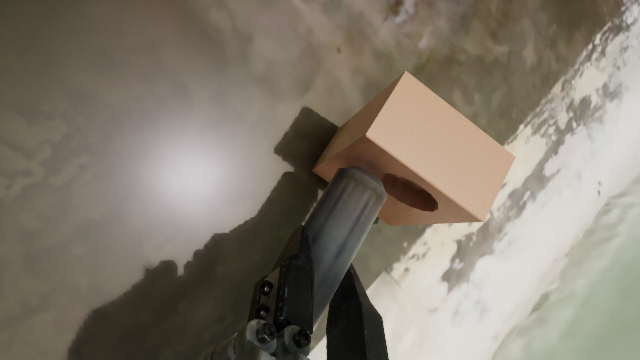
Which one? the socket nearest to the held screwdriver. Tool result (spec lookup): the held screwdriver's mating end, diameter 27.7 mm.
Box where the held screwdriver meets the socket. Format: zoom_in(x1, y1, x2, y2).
zoom_in(240, 60, 470, 290)
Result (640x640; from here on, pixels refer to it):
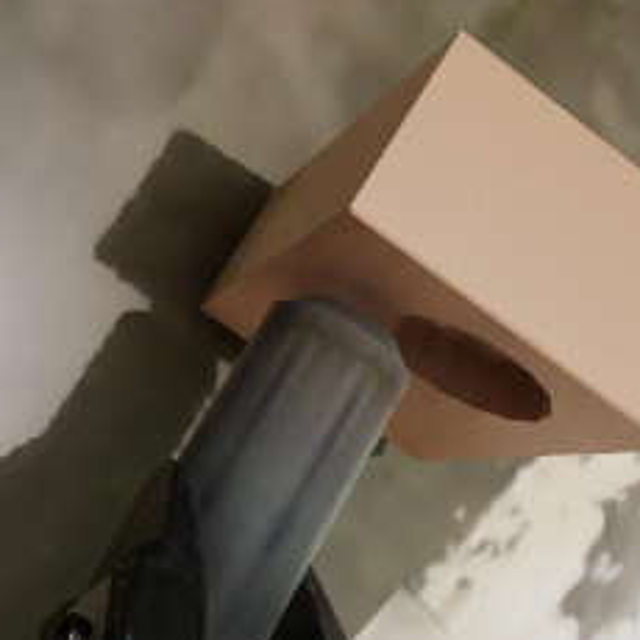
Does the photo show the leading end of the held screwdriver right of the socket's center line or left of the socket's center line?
Left
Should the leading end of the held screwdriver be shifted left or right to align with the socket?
Right
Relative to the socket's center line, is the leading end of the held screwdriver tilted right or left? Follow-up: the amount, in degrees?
0.0 deg
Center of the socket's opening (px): [463, 369]
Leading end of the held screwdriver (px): [351, 325]
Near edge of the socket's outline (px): [486, 341]
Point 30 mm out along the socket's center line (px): [378, 520]
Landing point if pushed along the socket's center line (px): [358, 313]
